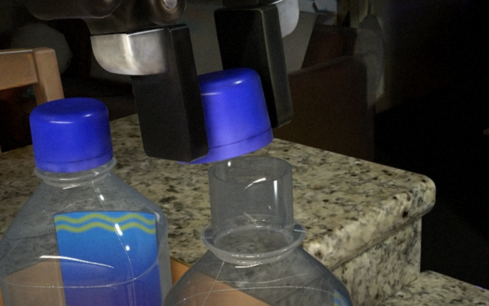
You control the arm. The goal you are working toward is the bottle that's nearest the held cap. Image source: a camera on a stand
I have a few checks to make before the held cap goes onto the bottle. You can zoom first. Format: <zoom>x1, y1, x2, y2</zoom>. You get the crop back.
<zoom>80, 0, 340, 260</zoom>
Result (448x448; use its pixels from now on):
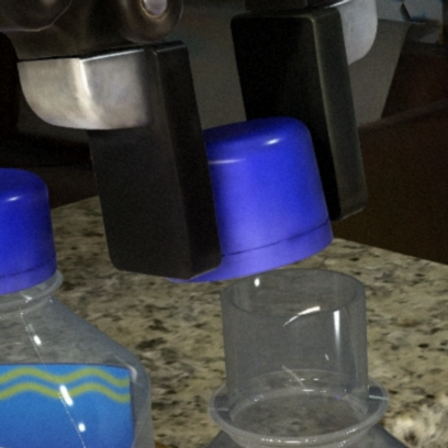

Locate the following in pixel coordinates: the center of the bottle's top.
(292, 292)

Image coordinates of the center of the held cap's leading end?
(248, 256)

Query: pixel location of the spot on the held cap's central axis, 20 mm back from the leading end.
(223, 145)

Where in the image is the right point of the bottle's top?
(366, 288)

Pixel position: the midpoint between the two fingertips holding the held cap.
(248, 240)

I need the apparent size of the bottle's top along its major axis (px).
145 px

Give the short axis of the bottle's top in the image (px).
50 px

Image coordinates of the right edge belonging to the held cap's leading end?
(333, 238)

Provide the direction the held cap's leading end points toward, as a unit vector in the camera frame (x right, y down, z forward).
[0.21, 0.96, 0.21]

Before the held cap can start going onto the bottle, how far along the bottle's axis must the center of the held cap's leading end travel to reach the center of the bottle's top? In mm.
6 mm

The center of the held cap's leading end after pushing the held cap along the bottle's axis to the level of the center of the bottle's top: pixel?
(250, 286)

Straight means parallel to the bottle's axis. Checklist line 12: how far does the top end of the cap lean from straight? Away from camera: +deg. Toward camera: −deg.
7°

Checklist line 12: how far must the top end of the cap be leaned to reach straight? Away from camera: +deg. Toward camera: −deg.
-7°

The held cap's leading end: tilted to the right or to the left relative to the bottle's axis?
right

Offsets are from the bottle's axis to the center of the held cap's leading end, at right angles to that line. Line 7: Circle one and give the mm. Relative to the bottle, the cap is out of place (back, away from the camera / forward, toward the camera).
Back, away from the camera, 4 mm

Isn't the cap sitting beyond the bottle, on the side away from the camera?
Yes

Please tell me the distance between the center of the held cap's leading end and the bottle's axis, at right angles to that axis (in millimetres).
8 mm
